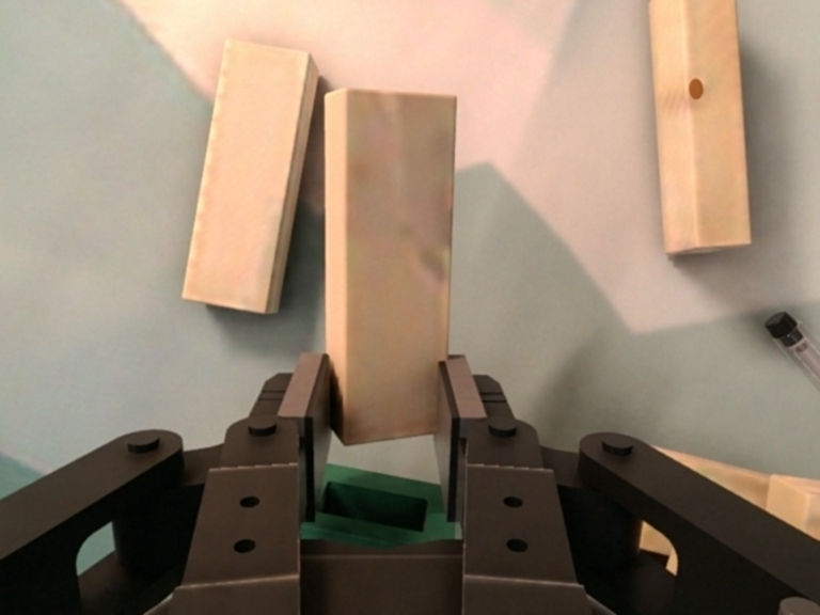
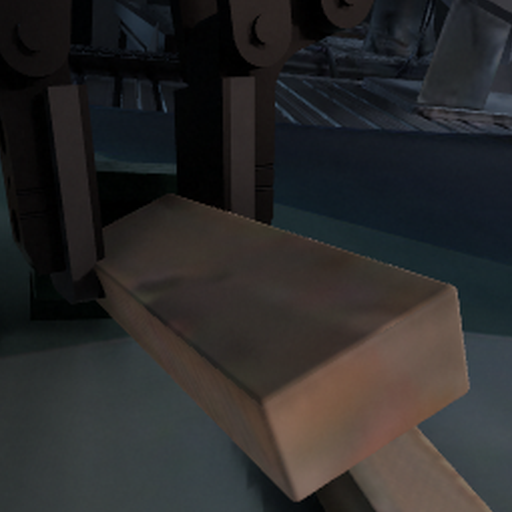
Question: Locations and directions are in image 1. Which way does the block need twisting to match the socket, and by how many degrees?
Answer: Clockwise, 27°
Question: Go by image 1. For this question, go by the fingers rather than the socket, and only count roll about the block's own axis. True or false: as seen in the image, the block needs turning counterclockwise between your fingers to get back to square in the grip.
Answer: False
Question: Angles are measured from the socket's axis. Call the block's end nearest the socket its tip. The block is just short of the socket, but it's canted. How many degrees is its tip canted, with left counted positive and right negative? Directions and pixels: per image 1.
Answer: -8°
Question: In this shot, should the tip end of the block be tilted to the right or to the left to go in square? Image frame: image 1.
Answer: It should be tilted to the left.
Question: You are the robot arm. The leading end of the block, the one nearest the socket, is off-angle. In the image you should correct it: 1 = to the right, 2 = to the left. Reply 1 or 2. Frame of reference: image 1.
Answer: 2
